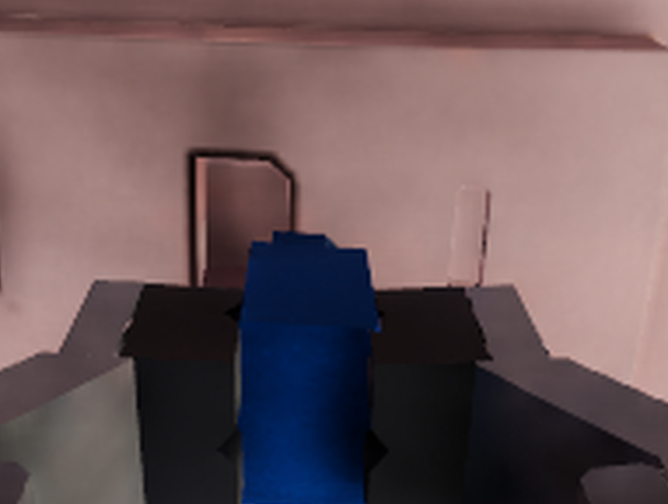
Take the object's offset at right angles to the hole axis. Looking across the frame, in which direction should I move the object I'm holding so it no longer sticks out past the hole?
To the left.
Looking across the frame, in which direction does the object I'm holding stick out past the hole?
To the right.
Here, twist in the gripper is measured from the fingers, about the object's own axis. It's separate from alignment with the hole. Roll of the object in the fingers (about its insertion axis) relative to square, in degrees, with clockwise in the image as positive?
3°
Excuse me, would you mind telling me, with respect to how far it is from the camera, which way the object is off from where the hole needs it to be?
Too far from the camera
